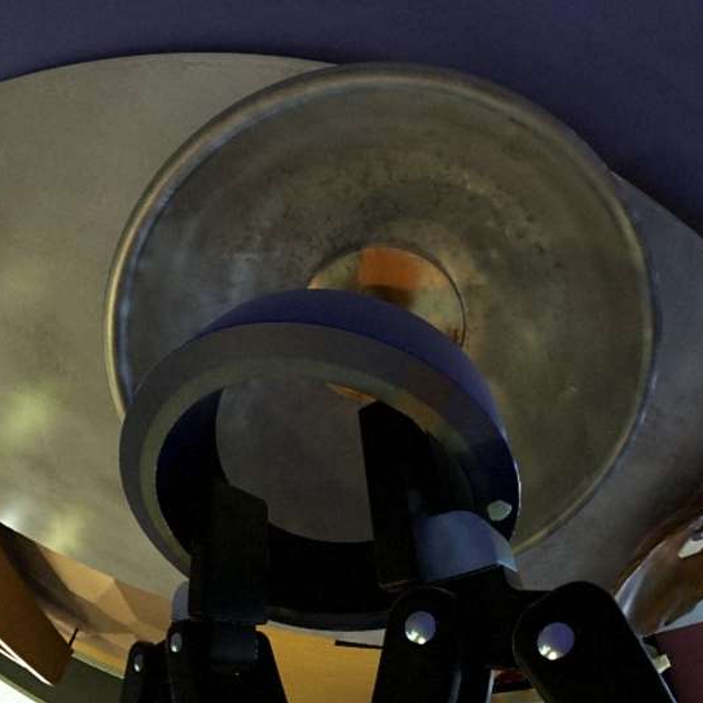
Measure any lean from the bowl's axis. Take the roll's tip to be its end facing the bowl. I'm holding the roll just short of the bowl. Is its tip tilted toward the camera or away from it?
Away from the camera.
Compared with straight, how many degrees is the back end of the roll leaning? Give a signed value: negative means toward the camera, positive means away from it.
-2°
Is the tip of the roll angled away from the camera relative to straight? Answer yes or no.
yes
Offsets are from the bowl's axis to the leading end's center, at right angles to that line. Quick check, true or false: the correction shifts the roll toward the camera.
True
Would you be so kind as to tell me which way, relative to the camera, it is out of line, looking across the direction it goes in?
Away from the camera
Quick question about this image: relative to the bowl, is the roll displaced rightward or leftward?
It's displaced leftward.
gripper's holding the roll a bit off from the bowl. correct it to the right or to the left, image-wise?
to the right
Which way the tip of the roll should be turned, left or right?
It should be turned to the left.
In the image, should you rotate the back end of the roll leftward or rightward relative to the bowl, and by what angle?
Rightward, 4°
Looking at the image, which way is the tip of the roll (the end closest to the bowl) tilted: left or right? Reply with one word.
right
